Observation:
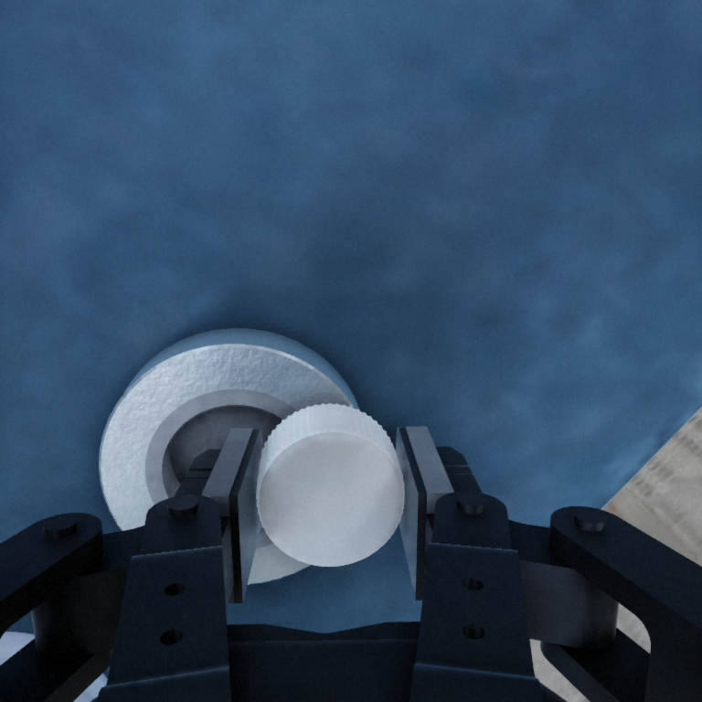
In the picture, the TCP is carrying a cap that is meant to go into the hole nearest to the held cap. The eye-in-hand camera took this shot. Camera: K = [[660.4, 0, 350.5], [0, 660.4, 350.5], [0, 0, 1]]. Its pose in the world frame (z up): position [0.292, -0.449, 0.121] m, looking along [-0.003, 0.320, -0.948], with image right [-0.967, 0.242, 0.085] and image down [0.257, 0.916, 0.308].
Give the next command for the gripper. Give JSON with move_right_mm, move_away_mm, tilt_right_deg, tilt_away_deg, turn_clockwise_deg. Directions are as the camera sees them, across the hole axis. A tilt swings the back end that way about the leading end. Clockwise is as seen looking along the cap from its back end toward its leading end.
{"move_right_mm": -21.8, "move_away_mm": 5.3, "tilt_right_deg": 1, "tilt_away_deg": 6, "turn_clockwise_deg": 0}
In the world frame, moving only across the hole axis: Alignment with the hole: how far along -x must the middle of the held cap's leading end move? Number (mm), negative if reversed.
-22
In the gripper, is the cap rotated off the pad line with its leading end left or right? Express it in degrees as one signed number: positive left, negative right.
3
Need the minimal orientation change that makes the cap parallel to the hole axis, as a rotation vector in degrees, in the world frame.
[-6, 1, 0]
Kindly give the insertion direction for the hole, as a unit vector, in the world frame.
[0.00, 0.00, -1.00]
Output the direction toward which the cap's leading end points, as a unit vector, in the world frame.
[0.01, 0.10, -1.00]
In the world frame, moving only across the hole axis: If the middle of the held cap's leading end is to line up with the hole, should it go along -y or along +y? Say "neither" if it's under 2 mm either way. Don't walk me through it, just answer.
neither
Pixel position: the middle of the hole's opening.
(237, 473)
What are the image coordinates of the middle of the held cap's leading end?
(328, 469)
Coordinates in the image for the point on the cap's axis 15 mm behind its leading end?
(331, 496)
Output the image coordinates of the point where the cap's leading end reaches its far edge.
(325, 532)
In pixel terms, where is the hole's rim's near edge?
(237, 404)
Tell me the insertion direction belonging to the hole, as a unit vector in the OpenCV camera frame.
[-0.08, -0.31, 0.95]
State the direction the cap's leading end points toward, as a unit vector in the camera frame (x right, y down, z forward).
[-0.07, -0.21, 0.97]
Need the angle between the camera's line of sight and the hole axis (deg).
29°
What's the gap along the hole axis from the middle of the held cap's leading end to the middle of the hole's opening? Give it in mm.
7 mm
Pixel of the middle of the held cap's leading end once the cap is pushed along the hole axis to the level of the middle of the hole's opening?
(326, 455)
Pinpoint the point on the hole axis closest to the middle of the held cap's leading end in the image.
(234, 488)
